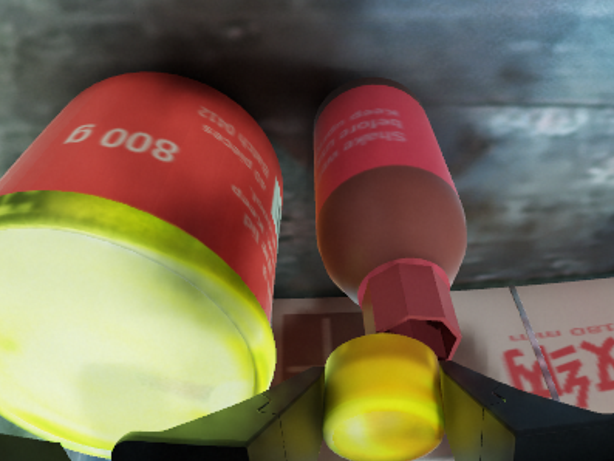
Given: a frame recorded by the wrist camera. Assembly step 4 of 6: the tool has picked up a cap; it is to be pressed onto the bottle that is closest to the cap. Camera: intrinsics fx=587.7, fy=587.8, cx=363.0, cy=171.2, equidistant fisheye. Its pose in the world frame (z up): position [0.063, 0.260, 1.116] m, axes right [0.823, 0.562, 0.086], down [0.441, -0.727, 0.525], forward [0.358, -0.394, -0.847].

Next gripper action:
Tilt the cap's rear end 5.1 deg right, pivoting on its leading end. Shift the cap 10.7 mm right and 3.5 mm closer to the camera. Then guide it straight on.

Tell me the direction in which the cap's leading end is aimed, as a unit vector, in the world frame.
[0.07, 0.06, -1.00]

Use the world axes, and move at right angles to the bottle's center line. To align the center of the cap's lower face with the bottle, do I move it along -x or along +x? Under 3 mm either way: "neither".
+x

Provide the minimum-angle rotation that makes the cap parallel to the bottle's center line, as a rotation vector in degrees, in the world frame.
[-3, 4, 0]

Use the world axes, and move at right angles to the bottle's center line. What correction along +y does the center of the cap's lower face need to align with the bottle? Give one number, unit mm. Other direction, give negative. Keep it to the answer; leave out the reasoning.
9.8

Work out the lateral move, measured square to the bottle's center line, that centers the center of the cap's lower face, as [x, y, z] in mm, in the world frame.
[5.5, 9.8, 0.0]

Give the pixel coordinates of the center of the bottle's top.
(415, 347)

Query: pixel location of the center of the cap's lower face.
(382, 365)

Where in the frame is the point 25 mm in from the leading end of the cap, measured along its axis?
(383, 434)

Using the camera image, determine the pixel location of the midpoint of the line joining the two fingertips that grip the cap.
(387, 374)

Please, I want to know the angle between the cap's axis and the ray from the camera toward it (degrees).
51.3 deg

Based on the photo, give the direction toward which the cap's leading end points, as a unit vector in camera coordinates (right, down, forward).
[0.00, -0.54, 0.84]

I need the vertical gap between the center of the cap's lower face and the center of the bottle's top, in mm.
2.2 mm

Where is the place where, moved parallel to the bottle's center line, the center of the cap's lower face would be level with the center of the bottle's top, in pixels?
(381, 360)

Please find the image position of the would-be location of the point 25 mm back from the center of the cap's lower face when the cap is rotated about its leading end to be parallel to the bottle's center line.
(392, 434)
